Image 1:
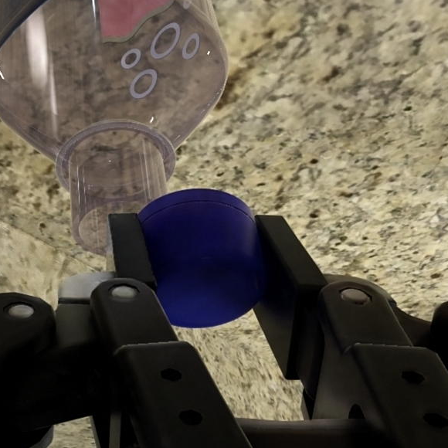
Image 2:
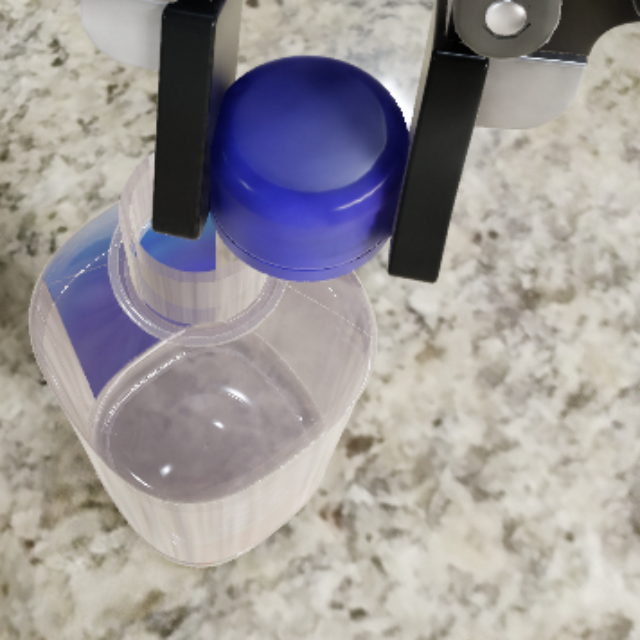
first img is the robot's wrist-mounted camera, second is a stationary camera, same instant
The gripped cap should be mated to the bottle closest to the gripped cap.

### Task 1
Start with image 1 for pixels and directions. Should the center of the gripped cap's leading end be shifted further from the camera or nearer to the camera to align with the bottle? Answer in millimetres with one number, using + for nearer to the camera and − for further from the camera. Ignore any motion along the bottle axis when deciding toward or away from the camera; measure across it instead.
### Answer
-0.7
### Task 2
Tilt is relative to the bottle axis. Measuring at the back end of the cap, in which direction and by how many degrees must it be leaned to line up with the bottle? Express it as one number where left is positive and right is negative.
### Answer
-2°
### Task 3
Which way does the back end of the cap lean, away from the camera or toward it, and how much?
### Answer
Toward the camera, 4 degrees.
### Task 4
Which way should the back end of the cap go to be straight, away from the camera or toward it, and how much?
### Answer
Away from the camera, 4 degrees.
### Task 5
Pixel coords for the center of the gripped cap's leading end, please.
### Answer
(191, 230)
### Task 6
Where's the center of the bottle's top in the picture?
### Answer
(122, 228)
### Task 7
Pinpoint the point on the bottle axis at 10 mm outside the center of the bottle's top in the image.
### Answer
(125, 261)
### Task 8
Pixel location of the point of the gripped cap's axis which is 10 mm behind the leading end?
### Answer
(197, 263)
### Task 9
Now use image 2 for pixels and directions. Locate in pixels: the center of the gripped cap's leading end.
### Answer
(302, 196)
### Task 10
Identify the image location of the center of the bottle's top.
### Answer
(197, 209)
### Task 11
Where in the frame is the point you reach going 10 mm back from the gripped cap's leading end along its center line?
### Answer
(305, 163)
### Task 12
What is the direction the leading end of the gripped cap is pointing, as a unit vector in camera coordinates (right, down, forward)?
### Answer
[0.03, 0.51, 0.86]
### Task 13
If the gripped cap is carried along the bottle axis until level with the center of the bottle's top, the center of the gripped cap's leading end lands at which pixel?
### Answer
(301, 207)
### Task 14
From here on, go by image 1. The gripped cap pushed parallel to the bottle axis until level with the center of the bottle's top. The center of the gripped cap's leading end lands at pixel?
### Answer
(189, 217)
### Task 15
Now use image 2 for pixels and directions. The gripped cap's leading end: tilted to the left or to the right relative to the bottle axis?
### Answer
Right
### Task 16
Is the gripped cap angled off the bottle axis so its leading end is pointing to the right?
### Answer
Yes
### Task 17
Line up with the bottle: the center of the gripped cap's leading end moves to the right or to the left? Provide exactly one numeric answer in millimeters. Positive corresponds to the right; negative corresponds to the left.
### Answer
-16.7
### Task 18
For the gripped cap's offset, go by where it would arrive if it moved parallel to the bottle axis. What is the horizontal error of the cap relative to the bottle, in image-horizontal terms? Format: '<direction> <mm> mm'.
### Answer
right 16.7 mm
